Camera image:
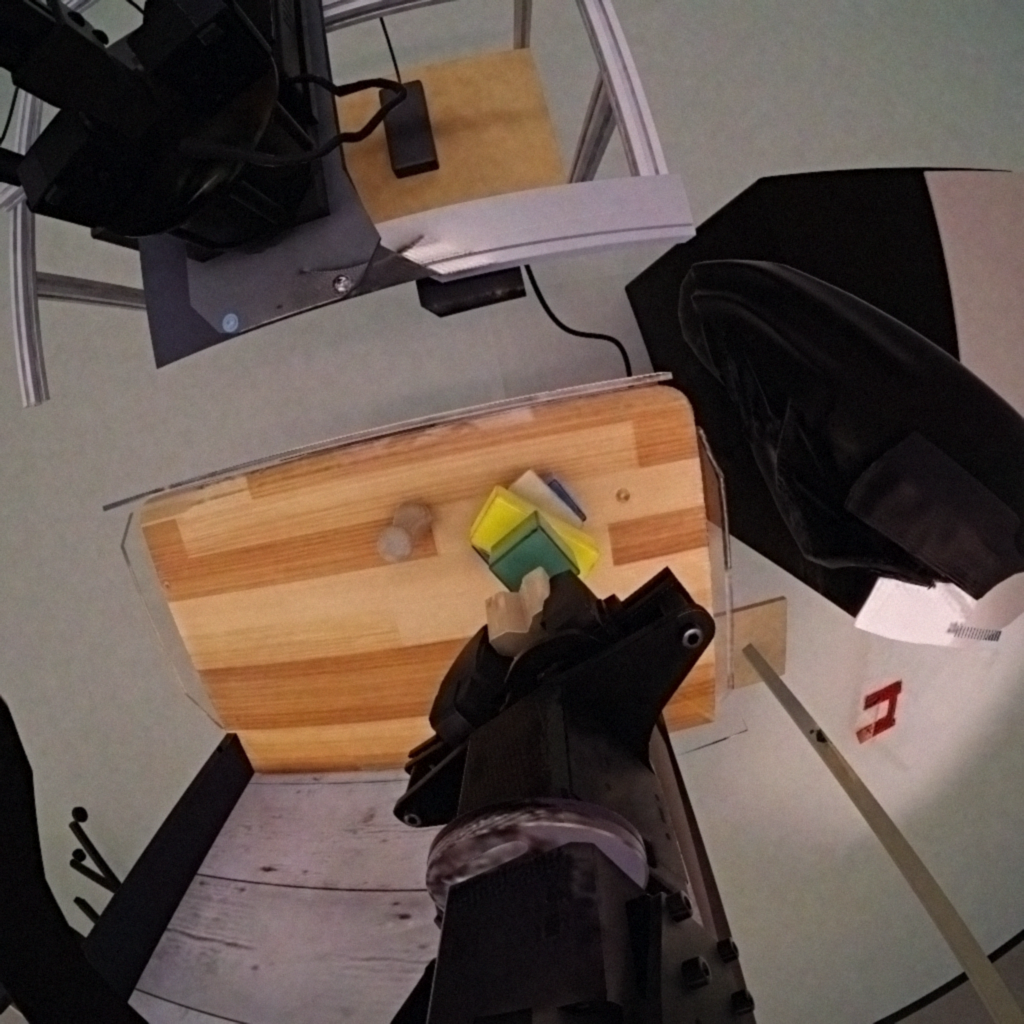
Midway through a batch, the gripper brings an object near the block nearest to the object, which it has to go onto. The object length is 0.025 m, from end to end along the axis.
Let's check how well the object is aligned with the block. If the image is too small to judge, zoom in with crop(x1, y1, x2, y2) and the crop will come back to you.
crop(430, 480, 620, 670)
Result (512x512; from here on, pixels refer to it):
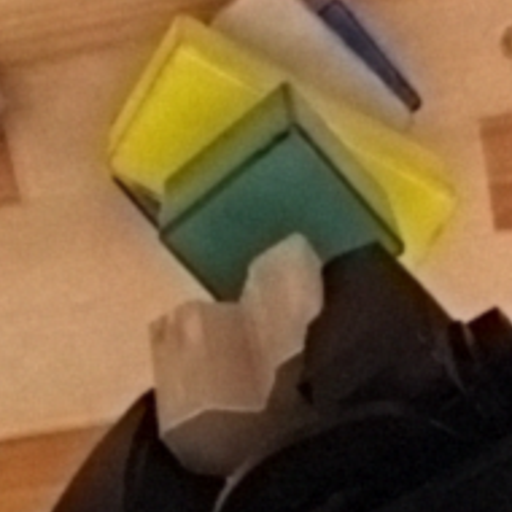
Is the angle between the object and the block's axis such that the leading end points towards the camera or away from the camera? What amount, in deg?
9° towards
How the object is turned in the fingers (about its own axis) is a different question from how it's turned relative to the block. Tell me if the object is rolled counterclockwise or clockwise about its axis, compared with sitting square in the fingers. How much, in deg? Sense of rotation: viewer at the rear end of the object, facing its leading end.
8° clockwise
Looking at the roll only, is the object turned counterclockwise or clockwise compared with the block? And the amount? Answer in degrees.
8° clockwise
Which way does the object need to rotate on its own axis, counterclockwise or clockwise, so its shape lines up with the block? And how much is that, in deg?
8° counterclockwise
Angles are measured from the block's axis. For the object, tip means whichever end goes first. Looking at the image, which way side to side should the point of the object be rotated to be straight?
Right
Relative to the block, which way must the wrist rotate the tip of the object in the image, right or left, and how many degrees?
Right, 5 degrees
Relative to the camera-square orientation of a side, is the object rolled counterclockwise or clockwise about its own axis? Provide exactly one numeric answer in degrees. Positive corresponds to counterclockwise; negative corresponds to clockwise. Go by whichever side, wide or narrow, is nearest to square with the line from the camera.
21
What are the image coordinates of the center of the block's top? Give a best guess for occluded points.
[282, 245]
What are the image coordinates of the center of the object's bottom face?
[269, 340]
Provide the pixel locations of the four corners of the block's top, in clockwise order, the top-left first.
[153, 238], [295, 121], [410, 251], [270, 361]
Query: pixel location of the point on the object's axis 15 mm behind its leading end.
[284, 404]
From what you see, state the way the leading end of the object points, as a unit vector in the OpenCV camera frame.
[-0.10, -0.38, 0.92]
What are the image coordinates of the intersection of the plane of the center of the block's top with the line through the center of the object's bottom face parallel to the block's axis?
[261, 246]
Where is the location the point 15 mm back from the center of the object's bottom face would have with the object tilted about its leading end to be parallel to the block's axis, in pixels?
[273, 389]
